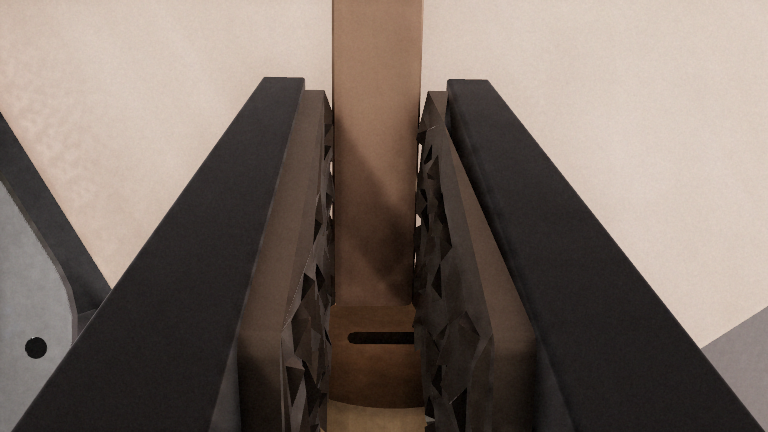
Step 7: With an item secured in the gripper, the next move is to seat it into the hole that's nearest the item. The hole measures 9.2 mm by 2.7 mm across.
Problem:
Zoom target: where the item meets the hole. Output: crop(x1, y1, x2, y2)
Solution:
crop(170, 52, 550, 432)
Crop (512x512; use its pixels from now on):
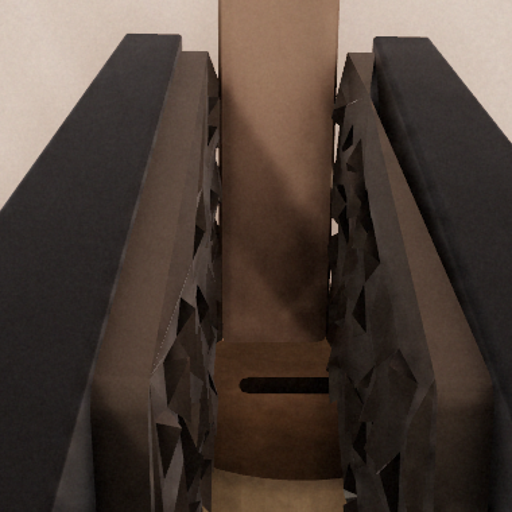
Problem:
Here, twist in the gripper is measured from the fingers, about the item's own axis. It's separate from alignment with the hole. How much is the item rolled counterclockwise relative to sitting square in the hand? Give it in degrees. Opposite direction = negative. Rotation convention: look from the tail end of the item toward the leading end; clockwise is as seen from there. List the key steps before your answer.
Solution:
Across its leading end, its midline runs from (219, 341) to (327, 340)
Square in the fingers, that would run from (219, 340) to (327, 341)
So it's rolled about 2° counterclockwise
So: +2
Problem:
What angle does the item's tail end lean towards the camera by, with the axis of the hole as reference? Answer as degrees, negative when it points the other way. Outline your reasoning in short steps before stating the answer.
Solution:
If it were straight, the item would be seen about 62° from end-on
It's seen about 63° from end-on
Its tail end leans 63 - 62 = 1° away from the camera, so its leading end points towards the camera
So: -1
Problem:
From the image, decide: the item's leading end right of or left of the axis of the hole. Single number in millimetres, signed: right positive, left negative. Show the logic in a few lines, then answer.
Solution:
Leading end at (273, 340), hole at (295, 385)
Gap along the axis ≈ 5.2 mm
Pushed straight in, it lands at (272, 398)
Its miss has a component of 22.6 px left
Scale that way ≈ 12.38 px/mm
Offset = 22.6 / 12.38 = 1.8 mm
So: -1.8
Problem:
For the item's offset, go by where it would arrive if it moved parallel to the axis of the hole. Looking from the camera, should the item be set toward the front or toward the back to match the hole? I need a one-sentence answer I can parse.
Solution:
It should be set toward the back.
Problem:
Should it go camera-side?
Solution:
No.
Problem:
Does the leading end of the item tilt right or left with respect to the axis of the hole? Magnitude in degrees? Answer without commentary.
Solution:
0°
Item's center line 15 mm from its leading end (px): (276, 156)
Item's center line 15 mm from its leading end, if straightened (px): (276, 158)
